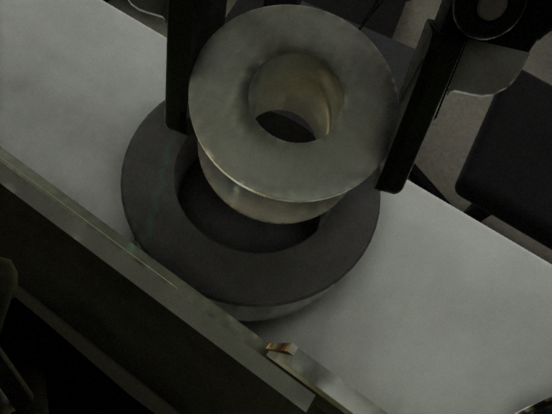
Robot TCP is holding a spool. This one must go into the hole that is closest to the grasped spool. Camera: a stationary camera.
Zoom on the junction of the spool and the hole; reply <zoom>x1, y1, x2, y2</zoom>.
<zoom>90, 0, 420, 330</zoom>
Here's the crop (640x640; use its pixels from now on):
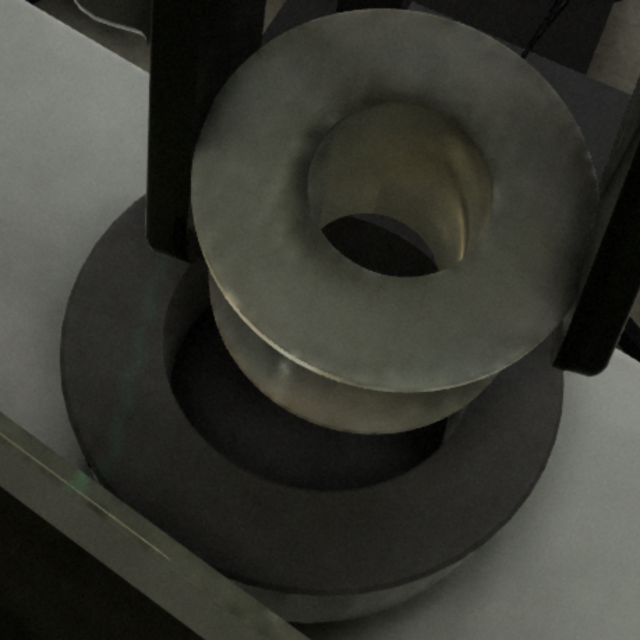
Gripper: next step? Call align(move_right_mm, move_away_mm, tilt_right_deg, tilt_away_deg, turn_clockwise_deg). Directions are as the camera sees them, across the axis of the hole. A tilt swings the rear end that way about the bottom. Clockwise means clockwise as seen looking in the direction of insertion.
align(-4.7, -8.9, -1, 12, 0)
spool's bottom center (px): (369, 279)
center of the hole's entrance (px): (324, 340)
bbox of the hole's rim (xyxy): [163, 213, 476, 490]
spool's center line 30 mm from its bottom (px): (399, 192)
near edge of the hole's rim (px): (284, 485)
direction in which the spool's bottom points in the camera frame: [-0.11, 0.21, 0.97]
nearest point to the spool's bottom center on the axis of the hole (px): (329, 317)
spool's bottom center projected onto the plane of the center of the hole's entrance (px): (362, 303)
